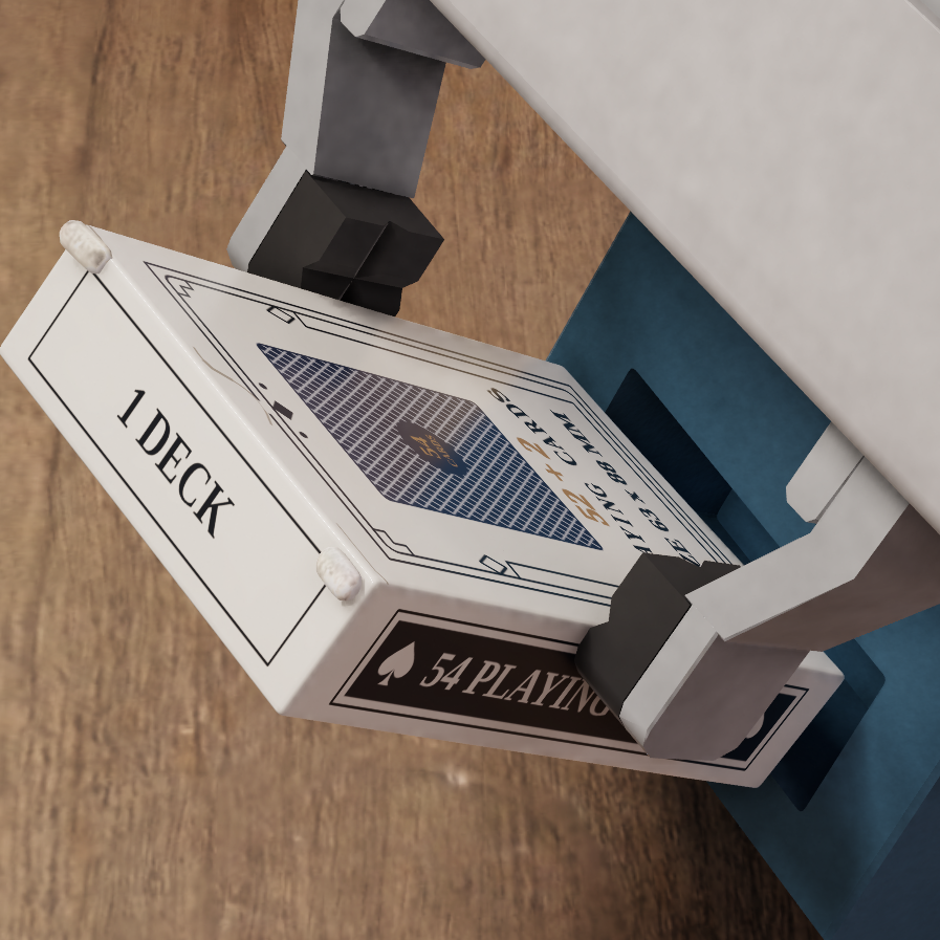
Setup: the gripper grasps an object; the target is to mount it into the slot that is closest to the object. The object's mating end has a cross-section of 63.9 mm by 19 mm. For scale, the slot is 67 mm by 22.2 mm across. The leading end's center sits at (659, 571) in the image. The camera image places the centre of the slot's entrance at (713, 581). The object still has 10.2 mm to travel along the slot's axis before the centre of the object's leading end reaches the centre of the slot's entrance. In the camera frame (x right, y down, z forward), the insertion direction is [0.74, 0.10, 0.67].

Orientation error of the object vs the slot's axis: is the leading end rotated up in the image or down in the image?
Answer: Down

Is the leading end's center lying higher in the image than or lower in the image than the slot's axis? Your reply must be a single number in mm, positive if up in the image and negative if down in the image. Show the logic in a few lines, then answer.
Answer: Leading end at (659, 571), slot at (713, 581)
Gap along the axis ≈ 10.2 mm
Pushed straight in, it lands at (717, 579)
Its miss has a component of 3.3 px up in the image
Scale that way ≈ 7.63 px/mm
Offset = 3.3 / 7.63 = 0.4 mm
Answer: 0.4

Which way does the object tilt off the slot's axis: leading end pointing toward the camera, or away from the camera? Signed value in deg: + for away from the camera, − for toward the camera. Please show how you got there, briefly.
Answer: Leading end at (659, 571)
50 mm back along its center line: (410, 514)
If it were straight, that would be at (349, 531)
The difference has a component of 50.6 px toward the camera
At about 5.09 px/mm, that's 50.6 / 5.09 = 9.9 mm
Its tail end leans asin(9.9 / 50) = 11° that way, so its leading end points away from the camera
Answer: 11

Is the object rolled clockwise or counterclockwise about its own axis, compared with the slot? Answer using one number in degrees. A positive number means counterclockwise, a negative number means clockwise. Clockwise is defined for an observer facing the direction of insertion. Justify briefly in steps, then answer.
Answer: Across its leading end, its midline runs from (616, 626) to (702, 515)
Matched to the slot, that would run from (617, 627) to (701, 515)
So it's rolled about 0°
Answer: 0
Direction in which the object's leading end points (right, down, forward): [0.58, 0.13, 0.80]
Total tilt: 12°
